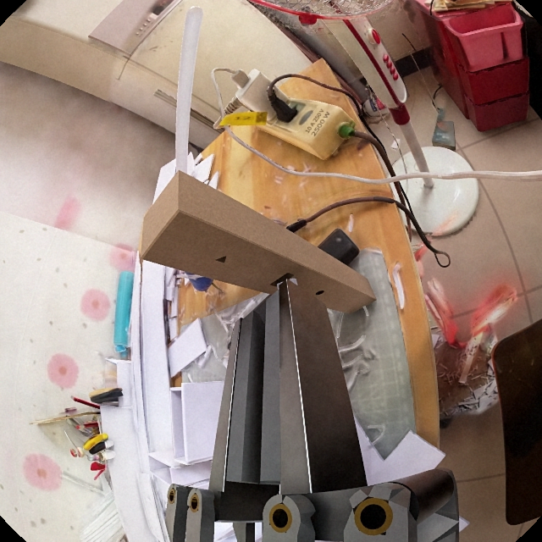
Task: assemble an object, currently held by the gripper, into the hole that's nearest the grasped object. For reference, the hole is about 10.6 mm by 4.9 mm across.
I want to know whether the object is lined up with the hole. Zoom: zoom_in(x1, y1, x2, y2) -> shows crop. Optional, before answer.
zoom_in(230, 230, 330, 330)
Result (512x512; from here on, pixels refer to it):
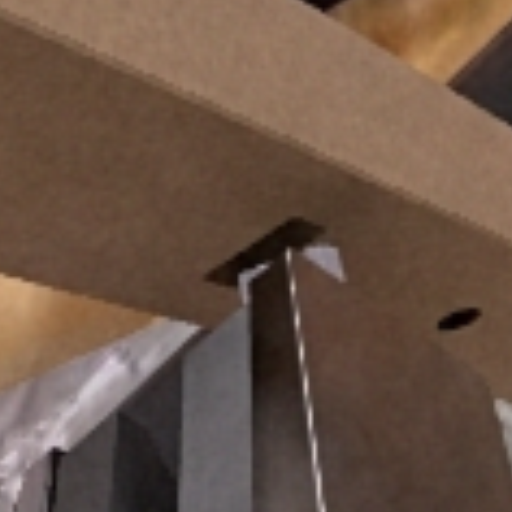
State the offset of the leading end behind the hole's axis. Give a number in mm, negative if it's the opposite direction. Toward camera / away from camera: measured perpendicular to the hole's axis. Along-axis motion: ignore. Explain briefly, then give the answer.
Leading end at (286, 260), hole at (264, 254)
Gap along the axis ≈ 1.5 mm
Pushed straight in, it lands at (281, 244)
Its miss has a component of 4.1 px toward the viewer
Scale that way ≈ 5.44 px/mm
Offset = 4.1 / 5.44 = 0.8 mm
=> -0.8
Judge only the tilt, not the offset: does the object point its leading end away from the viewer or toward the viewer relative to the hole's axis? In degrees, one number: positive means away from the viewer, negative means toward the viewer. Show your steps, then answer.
If it were straight, the object would be seen about 64° from end-on
It's seen about 79° from end-on
Its tail end leans 79 - 64 = 15° away from the viewer, so its leading end points toward the viewer
=> -15
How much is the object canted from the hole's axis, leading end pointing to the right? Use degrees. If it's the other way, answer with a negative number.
+5
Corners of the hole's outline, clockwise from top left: (199, 278), (294, 216), (330, 229), (236, 289)
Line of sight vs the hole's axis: 63°
